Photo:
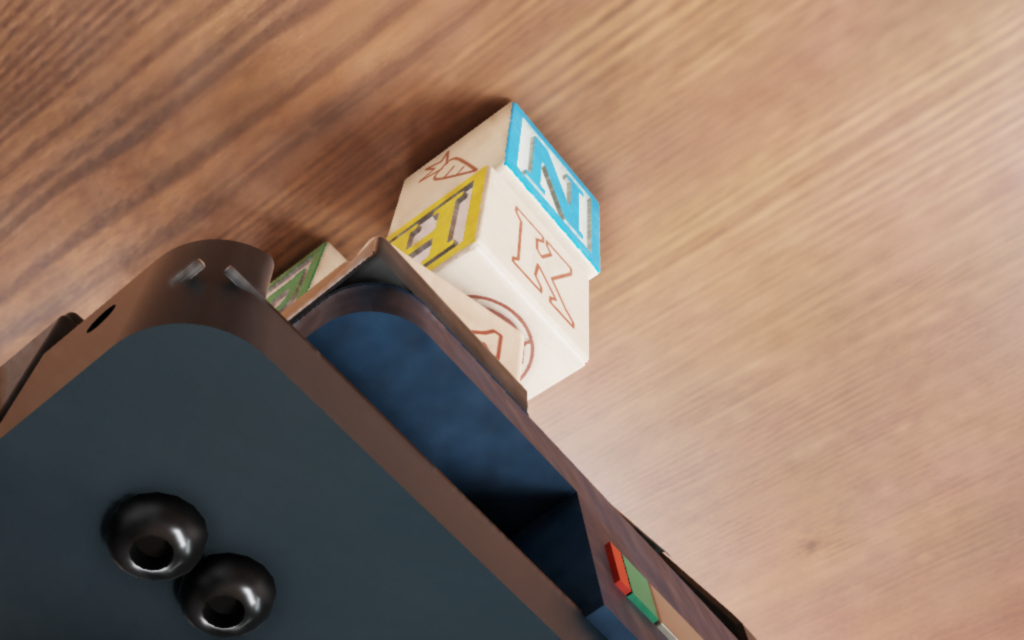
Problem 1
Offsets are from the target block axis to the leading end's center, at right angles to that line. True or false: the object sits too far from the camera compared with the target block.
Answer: False

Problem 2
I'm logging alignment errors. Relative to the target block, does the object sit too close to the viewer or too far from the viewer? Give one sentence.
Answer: It sits too close to the viewer.

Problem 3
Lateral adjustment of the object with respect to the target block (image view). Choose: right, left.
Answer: Right

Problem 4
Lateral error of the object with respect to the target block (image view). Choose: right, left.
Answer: Left

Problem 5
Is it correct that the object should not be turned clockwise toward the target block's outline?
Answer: No
